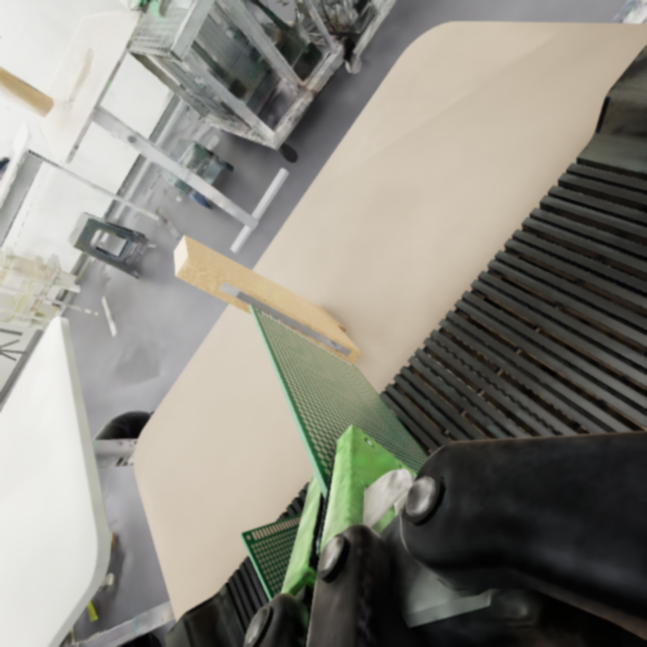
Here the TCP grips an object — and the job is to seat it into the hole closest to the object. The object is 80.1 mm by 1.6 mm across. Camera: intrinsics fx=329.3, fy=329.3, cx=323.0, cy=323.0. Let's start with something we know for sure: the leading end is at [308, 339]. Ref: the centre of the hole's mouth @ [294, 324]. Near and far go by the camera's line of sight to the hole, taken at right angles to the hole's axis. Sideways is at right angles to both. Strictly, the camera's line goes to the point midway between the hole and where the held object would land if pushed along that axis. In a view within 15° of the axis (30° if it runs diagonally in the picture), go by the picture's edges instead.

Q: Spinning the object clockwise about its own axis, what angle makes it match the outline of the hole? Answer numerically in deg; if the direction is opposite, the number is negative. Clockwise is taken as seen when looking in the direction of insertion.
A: -2
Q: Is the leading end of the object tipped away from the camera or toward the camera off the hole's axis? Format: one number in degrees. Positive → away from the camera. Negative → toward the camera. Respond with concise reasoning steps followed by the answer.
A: Leading end at [308, 339]
50 mm back along its center line: [342, 392]
If it were straight, that would be at [347, 395]
The difference has a component of 5.0 px toward the camera
At about 1.54 px/mm, that's 5.0 / 1.54 = 3.2 mm
Its rear end leans asin(3.2 / 50) = 4° that way, so its leading end points away from the camera
So: +4
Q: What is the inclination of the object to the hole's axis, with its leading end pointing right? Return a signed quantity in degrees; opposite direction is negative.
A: +1
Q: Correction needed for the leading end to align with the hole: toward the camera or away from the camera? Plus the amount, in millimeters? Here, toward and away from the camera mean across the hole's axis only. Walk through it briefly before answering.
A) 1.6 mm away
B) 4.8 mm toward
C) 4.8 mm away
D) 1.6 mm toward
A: Leading end at [308, 339], hole at [294, 324]
Gap along the axis ≈ 23.1 mm
Pushed straight in, it lands at [295, 321]
Its miss has a component of 2.1 px toward the camera
Scale that way ≈ 1.34 px/mm
Offset = 2.1 / 1.34 = 1.6 mm
So: A
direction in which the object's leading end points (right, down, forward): [-0.34, -0.42, 0.84]
